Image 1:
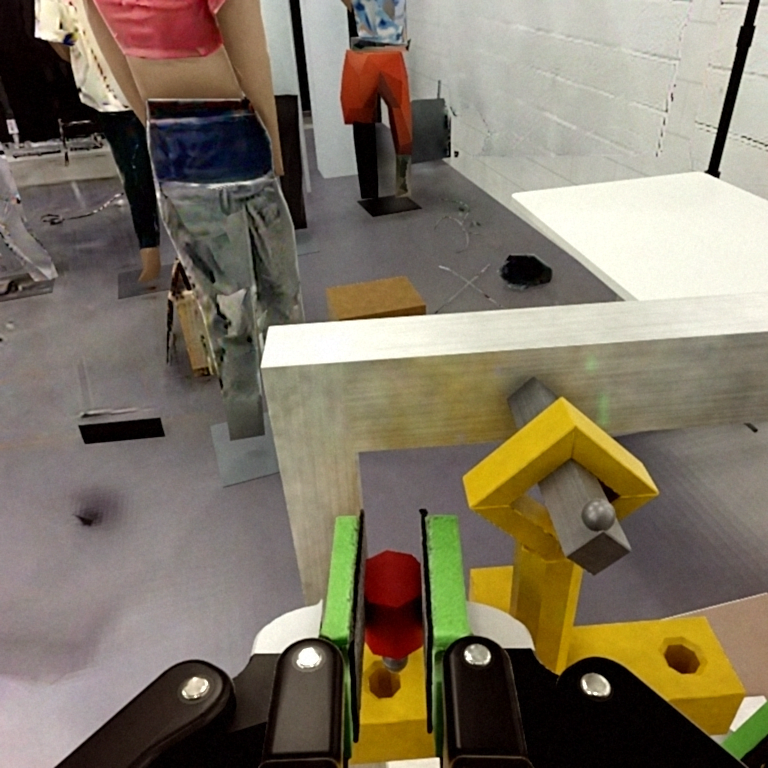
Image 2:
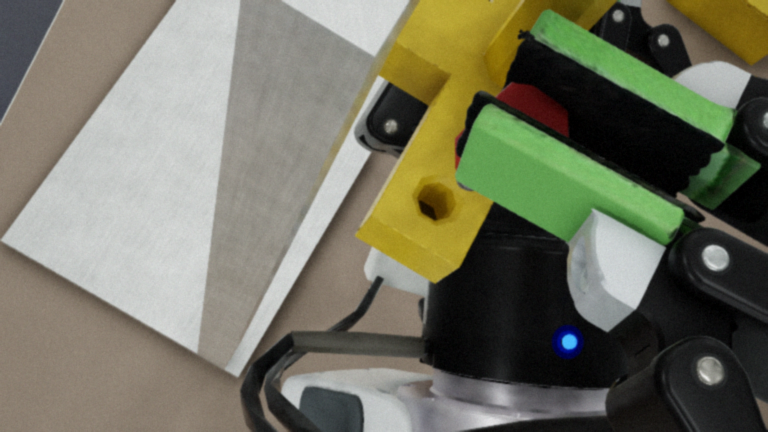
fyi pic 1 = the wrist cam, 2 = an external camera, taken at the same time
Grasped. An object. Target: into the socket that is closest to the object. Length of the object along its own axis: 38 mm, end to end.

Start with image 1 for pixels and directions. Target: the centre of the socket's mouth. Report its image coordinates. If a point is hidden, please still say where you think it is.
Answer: [384, 679]
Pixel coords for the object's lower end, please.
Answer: [395, 667]
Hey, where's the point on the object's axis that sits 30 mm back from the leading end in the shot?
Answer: [392, 598]
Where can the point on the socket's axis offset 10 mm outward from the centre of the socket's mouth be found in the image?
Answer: [382, 658]
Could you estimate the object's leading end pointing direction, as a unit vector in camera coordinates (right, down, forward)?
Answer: [0.04, 0.82, 0.58]
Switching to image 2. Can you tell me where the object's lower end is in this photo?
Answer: [464, 181]
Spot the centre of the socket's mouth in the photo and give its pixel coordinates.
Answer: [438, 199]
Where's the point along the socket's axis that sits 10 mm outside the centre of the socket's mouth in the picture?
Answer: [450, 187]
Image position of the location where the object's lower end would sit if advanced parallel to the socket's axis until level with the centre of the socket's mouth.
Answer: [452, 192]
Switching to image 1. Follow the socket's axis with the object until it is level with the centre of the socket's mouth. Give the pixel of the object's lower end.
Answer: [396, 686]
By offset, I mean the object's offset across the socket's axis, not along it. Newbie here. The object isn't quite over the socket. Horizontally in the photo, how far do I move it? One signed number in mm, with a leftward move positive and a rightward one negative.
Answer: +3 mm
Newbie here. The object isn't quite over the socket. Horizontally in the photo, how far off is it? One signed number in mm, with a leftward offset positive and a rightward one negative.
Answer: -3 mm
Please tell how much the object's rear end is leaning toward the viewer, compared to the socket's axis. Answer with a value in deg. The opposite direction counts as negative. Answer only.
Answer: +1.3
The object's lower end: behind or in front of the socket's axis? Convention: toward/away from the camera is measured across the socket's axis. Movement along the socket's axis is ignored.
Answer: in front
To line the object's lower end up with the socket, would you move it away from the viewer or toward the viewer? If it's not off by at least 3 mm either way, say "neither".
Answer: neither
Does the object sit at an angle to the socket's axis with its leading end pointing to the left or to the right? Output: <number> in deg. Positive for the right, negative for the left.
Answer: -0.9
